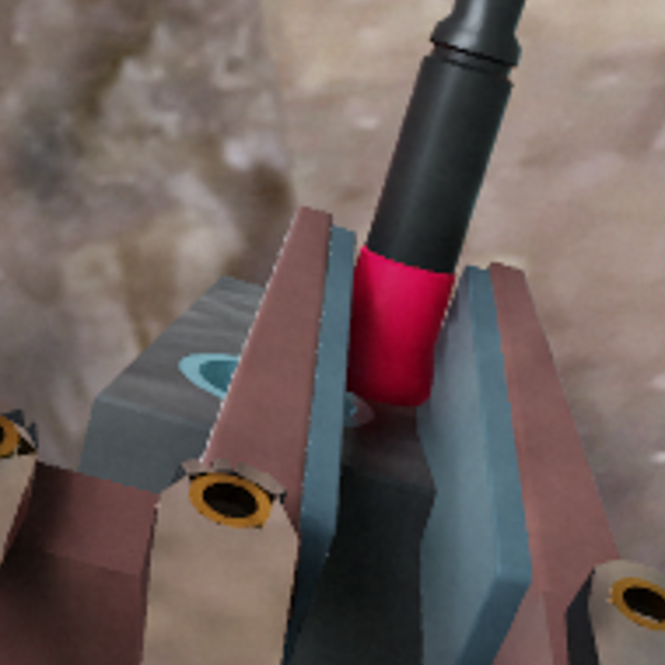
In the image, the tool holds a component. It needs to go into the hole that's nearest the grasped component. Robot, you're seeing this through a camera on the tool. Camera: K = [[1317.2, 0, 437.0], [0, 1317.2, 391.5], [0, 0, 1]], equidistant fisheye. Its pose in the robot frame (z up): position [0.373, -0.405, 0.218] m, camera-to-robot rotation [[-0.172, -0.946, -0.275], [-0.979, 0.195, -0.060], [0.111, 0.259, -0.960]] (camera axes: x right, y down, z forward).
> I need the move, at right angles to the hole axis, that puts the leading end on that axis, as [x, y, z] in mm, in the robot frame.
[4.8, 9.5, -1.5]
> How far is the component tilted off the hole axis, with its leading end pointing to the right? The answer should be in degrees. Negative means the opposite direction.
-1
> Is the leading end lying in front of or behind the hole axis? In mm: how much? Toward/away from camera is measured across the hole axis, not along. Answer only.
In front, 0.4 mm
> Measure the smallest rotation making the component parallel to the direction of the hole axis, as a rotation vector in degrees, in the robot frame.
[0, 1, 0]
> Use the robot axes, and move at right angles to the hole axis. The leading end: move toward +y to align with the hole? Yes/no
Yes
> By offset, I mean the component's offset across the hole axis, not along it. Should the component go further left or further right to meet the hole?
left
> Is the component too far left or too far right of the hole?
right
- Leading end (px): (371, 385)
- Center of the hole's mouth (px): (277, 388)
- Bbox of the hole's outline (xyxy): [197, 360, 355, 418]
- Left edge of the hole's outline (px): (198, 366)
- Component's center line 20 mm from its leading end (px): (420, 225)
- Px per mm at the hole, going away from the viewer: 2.1
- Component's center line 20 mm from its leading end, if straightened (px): (418, 224)
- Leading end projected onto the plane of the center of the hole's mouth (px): (362, 413)
